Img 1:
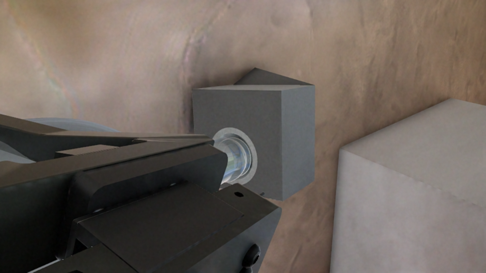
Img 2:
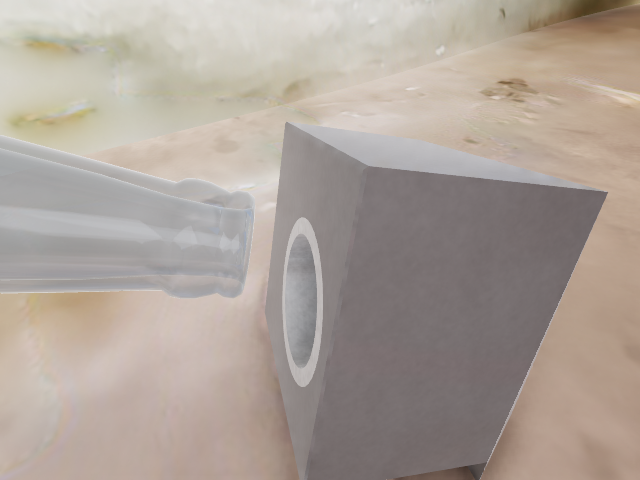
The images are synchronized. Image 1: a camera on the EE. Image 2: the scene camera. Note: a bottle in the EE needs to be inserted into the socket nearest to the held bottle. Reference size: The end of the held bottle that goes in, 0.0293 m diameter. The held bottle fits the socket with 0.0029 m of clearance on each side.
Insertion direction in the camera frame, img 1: [0.57, -0.18, 0.80]
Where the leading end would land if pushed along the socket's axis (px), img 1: (246, 152)
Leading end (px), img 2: (248, 245)
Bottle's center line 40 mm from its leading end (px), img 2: (71, 223)

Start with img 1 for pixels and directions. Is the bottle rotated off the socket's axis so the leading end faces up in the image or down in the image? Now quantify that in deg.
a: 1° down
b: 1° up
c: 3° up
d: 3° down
d
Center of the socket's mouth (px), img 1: (232, 156)
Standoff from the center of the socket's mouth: 14 mm
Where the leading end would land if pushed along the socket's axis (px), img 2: (301, 247)
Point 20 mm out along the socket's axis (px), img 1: (215, 163)
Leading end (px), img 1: (235, 156)

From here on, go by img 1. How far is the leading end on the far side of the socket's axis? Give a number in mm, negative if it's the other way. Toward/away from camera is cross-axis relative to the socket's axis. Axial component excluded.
-14

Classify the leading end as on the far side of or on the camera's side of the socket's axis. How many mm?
Camera's side, 14 mm
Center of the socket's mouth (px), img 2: (298, 299)
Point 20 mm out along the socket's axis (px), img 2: (220, 299)

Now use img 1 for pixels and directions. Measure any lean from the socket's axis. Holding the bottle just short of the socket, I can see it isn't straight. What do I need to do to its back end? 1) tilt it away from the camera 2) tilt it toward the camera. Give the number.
1

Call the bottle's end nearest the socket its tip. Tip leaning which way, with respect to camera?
Away from the camera.

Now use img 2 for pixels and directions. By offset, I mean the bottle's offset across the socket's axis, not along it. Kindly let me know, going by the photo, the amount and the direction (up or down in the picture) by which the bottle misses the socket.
Up, 14 mm

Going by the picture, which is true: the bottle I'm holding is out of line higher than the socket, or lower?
higher
